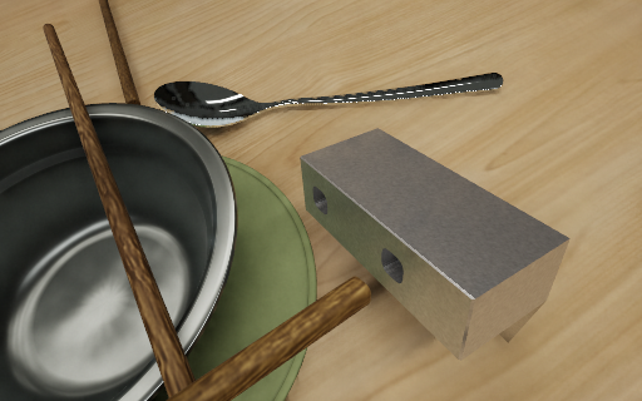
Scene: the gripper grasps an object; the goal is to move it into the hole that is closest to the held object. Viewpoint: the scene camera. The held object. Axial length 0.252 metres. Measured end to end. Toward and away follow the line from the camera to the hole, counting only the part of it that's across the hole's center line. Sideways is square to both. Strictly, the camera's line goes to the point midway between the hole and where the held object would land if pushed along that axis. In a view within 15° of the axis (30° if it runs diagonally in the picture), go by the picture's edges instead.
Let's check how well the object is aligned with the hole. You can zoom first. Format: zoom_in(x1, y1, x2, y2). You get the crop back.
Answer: zoom_in(270, 201, 470, 401)
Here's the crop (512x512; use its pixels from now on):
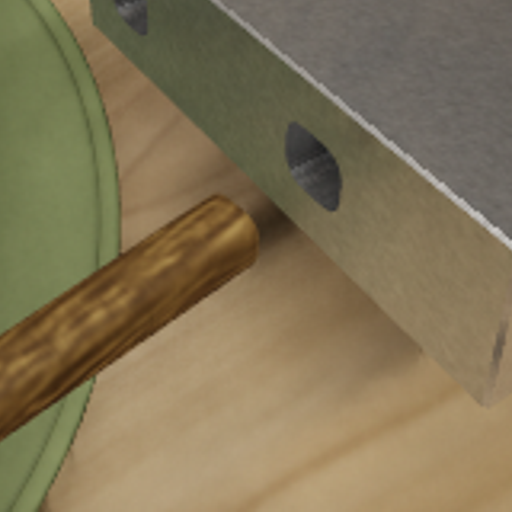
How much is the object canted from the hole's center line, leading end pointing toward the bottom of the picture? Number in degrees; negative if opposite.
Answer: -5
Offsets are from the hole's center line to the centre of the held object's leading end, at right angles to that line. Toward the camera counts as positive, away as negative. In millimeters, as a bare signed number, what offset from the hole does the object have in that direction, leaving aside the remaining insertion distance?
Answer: 1.6
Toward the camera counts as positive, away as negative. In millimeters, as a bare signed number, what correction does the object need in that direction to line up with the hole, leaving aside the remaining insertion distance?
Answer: -1.6
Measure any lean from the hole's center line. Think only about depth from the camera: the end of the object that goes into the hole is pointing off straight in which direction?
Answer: Away from the camera
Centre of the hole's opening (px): (312, 167)
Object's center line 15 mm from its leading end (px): (123, 303)
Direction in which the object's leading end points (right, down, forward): [0.78, -0.40, 0.49]
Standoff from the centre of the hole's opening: 11.8 mm
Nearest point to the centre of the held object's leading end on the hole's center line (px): (224, 214)
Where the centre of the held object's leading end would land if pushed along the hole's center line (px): (326, 177)
